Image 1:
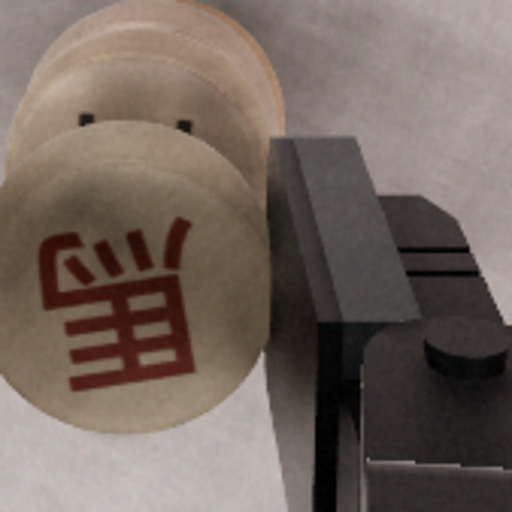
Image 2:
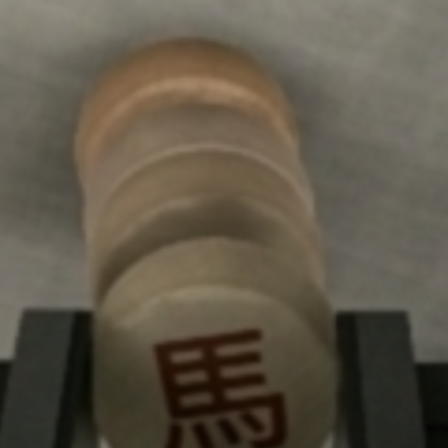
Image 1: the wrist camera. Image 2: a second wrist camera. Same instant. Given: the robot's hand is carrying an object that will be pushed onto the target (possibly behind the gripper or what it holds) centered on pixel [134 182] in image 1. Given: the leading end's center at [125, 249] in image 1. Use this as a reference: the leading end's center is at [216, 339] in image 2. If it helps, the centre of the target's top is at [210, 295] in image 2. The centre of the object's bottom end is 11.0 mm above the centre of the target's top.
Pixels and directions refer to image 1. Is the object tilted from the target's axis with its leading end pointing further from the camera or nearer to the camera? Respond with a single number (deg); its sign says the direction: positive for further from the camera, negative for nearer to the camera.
-1.7
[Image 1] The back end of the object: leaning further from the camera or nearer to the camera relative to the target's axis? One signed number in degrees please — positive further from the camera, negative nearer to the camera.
1.7
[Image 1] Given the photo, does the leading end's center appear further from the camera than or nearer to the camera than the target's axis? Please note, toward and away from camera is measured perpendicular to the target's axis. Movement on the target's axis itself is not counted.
Further
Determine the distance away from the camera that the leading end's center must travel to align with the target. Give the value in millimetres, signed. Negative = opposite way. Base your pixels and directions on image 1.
-2.2
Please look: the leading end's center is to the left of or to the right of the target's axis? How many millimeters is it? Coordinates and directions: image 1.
Right, 0.9 mm
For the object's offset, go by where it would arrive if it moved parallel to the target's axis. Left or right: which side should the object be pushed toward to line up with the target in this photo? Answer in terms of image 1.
left
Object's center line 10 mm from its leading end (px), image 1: [124, 301]
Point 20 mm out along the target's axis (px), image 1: [110, 261]
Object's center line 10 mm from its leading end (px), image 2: [214, 394]
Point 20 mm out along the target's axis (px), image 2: [227, 412]
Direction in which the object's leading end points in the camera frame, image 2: [0.02, -0.47, 0.88]
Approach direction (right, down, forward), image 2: [-0.08, -0.52, 0.85]
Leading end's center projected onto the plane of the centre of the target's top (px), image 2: [206, 277]
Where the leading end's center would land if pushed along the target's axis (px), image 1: [137, 206]
